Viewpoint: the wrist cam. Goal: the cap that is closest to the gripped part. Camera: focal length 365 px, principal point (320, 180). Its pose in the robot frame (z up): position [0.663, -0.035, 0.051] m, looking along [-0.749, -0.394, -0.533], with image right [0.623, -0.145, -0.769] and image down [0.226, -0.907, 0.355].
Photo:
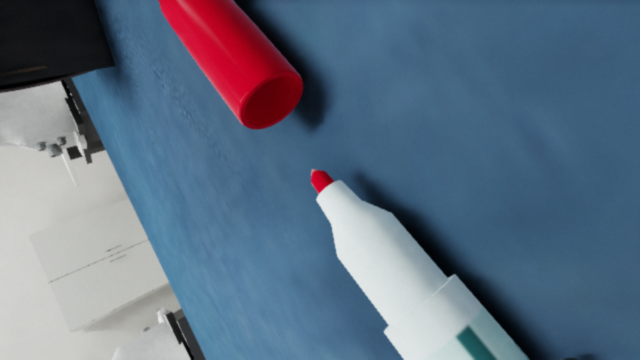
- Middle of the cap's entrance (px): (272, 102)
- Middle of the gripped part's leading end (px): (311, 169)
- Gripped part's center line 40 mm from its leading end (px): (439, 328)
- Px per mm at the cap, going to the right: 4.5
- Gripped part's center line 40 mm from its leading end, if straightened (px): (438, 329)
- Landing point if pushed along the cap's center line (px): (270, 117)
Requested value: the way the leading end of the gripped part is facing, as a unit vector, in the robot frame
[-0.79, 0.61, 0.01]
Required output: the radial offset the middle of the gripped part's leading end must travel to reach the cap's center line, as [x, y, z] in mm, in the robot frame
[3.0, 3.8, 0.4]
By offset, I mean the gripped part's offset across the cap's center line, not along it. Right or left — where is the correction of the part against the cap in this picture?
Right
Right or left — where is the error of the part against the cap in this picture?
Left
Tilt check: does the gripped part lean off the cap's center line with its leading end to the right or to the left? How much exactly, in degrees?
Left, 1 degree
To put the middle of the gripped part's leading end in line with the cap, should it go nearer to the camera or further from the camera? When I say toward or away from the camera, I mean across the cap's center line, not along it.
Nearer
